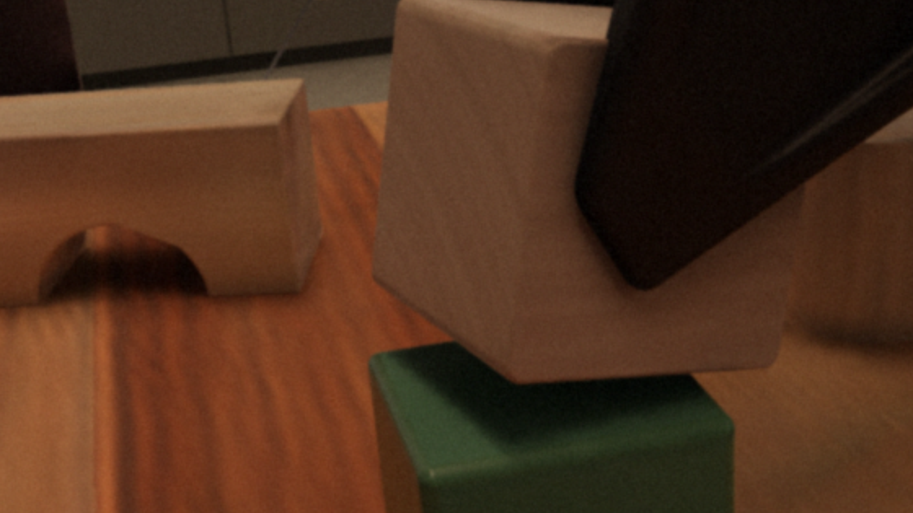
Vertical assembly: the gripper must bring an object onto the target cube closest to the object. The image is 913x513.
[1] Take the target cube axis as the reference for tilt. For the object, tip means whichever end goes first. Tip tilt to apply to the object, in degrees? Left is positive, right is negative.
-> -10.3°

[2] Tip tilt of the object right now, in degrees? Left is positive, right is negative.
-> +10.3°

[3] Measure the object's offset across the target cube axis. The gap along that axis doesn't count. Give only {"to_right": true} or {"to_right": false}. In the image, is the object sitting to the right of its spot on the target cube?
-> {"to_right": true}

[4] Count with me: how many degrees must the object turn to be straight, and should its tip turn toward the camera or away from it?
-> 6.7 degrees, away from the camera.

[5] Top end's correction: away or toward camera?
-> toward

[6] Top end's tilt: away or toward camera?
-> away

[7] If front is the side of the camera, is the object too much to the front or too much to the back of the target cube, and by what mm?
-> Too much to the back, 4.3 mm.

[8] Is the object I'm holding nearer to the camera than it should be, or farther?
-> It's farther than it should be.
